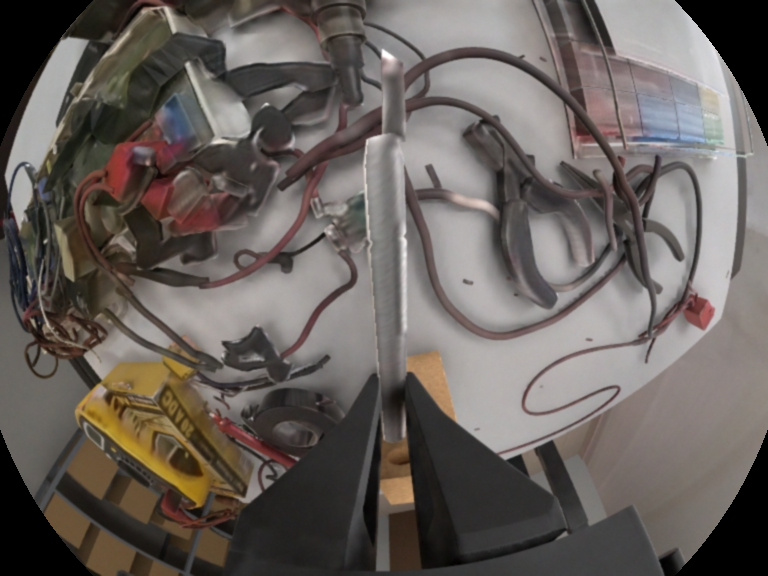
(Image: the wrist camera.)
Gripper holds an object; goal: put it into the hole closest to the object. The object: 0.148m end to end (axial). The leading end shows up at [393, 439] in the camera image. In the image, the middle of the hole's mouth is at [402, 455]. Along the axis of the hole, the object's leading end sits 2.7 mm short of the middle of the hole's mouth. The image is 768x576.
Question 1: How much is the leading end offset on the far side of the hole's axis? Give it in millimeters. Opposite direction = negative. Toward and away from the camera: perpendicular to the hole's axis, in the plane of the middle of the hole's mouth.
9.5
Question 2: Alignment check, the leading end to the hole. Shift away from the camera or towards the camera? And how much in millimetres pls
Towards, 9.5 mm
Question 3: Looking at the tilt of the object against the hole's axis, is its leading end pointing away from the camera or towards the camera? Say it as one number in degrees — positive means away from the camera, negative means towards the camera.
8
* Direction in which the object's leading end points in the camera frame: [0.04, 0.86, 0.51]
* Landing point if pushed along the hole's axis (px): [394, 441]
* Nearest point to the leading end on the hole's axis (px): [401, 453]
